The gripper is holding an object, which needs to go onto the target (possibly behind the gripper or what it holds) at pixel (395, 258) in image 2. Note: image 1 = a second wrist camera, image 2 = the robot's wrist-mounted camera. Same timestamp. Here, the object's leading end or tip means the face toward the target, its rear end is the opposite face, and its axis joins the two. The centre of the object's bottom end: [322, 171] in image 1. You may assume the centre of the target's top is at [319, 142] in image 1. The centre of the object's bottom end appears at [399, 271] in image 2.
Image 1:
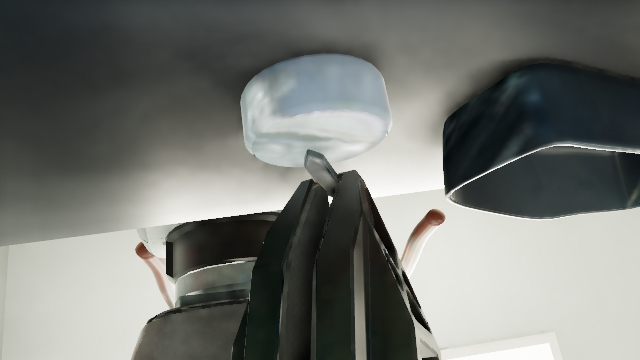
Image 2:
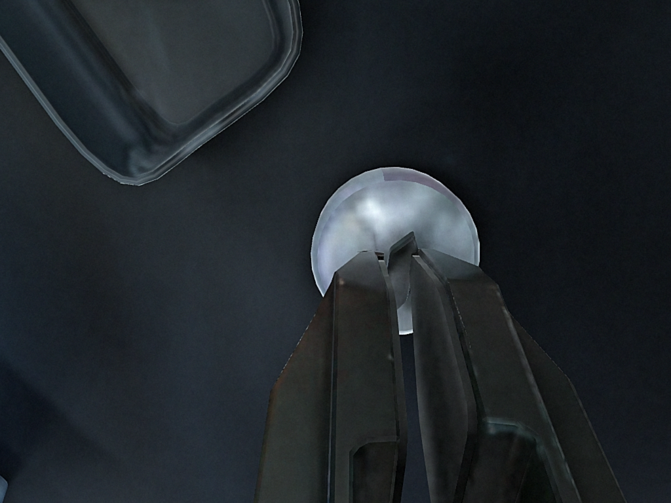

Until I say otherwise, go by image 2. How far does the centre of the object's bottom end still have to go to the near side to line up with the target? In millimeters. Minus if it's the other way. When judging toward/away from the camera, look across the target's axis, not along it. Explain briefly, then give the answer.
Image 2: leading end at [399, 271], target at [395, 258]
Image 1: leading end at [322, 171], target at [319, 142]
Let g be the gap along the axis, d the offset away from image 2's camera, and s the offset to the right in image 2
s ≈ 0.1 mm
In image 2 it looks 2.7 mm out along the axis: 0.27 g + 0.96 d = 2.7
In image 1 it looks 7.1 mm out along the axis: 0.92 g - 0.29 d + 0.26 s = 7.1
Solving: g = 7.9 mm, d = 0.6 mm
=> 0.6

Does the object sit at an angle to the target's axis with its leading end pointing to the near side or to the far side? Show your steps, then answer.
If it were straight, the object would be seen about 17° from end-on
It's seen about 34° from end-on
Its rear end leans 34 - 17 = 17° to the far side, so its leading end points to the near side
=> Near side

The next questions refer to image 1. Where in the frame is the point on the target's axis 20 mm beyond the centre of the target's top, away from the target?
[332, 220]

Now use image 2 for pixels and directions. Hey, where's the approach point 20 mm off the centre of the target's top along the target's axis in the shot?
[404, 287]

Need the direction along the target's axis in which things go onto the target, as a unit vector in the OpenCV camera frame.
[0.03, -0.25, 0.97]

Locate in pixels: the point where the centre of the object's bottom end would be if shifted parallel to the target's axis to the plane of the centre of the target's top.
[396, 260]

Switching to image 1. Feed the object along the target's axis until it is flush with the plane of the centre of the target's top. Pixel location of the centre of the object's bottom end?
[318, 141]
